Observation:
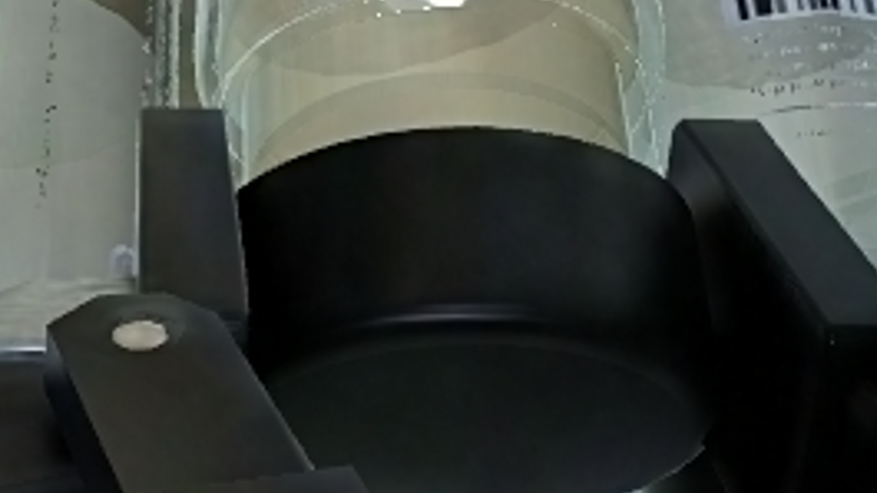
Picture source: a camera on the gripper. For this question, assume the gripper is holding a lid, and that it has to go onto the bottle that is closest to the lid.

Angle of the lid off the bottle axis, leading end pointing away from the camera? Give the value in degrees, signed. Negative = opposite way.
-5

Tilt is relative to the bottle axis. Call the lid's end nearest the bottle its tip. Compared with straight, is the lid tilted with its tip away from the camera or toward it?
It's tilted with its tip toward the camera.

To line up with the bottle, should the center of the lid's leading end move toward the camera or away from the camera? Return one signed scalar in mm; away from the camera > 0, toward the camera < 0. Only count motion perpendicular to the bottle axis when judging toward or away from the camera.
-0.2

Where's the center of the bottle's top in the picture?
(438, 205)

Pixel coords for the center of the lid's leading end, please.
(444, 249)

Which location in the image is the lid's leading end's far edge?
(453, 353)

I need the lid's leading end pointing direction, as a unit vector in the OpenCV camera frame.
[0.03, -0.82, 0.57]

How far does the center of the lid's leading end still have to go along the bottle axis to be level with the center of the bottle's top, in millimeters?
4.3 mm

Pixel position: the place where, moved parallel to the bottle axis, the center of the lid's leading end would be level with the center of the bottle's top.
(440, 207)

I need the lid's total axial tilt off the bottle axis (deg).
5 degrees
